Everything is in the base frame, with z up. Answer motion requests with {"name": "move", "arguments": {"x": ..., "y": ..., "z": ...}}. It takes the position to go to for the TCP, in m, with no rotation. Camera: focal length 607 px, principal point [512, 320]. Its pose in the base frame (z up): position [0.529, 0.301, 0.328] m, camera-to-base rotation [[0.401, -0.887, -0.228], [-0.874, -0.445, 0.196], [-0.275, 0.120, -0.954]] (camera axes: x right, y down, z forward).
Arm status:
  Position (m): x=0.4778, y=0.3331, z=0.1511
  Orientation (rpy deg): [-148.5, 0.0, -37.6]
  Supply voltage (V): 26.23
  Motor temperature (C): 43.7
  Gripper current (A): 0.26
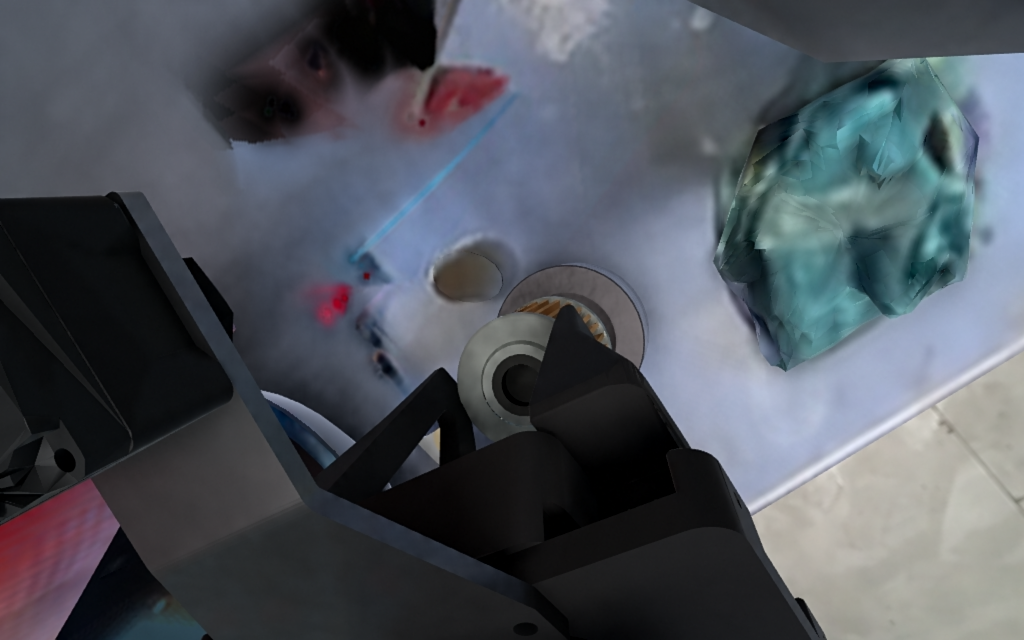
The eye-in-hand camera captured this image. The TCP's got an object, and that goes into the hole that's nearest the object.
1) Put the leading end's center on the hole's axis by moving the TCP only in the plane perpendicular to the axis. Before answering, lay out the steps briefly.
Now at x=0.4778, y=0.3331, z=0.1511
Move by x=-0.0044, y=0.0024, z=0.0000
x: 0.4778 - 0.0044 = 0.4734
y: 0.3331 + 0.0024 = 0.3355
z: 0.1511 + 0.0000 = 0.1511
Answer: {"name": "move", "arguments": {"x": 0.4734, "y": 0.3355, "z": 0.1511}}
